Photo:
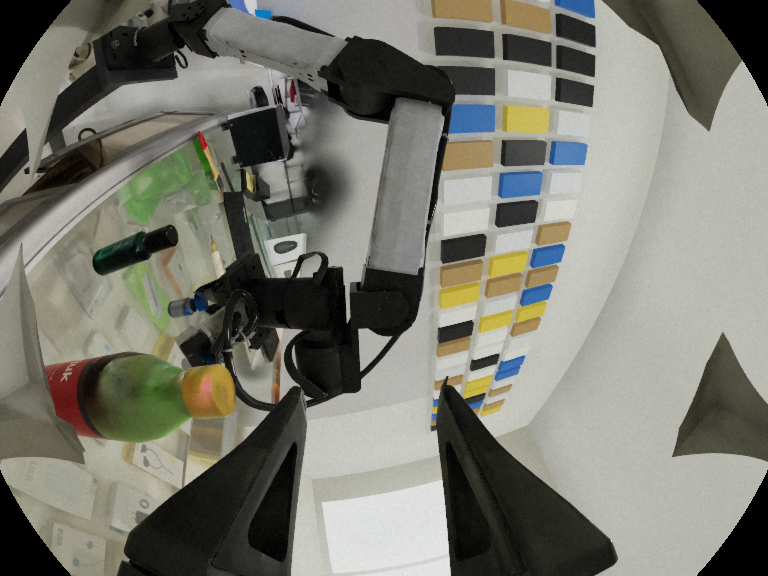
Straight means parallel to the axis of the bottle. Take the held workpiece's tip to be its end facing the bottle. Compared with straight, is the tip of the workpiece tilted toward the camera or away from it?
The tip is tilted 7° toward the camera.

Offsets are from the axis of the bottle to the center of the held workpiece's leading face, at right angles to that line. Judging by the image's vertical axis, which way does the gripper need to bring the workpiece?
Down

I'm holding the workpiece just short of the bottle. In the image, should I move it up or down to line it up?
down

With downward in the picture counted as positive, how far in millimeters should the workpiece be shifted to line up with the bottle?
+2.4 mm
